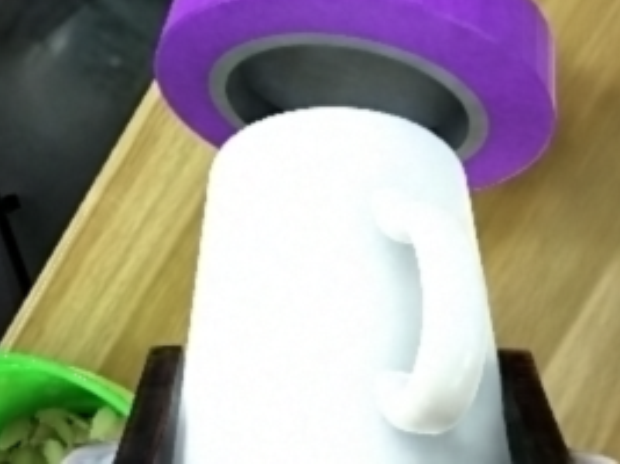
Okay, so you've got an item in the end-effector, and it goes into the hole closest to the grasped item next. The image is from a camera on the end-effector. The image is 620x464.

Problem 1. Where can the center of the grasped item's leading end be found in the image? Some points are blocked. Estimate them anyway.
[336, 166]
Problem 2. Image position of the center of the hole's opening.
[344, 113]
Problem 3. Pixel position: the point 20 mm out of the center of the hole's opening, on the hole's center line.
[333, 178]
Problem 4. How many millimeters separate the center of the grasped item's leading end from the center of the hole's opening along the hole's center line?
16.0 mm
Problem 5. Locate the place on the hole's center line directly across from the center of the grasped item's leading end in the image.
[335, 164]
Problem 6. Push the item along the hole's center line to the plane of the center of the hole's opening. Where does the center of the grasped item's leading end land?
[344, 114]
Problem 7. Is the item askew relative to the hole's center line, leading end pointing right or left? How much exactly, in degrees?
Left, 10°
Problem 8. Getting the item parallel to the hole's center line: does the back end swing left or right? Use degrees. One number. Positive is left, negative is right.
+10
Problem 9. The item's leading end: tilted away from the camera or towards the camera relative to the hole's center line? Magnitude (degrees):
Away, 6°
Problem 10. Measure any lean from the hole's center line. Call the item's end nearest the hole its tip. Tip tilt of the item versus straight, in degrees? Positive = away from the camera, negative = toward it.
+6°
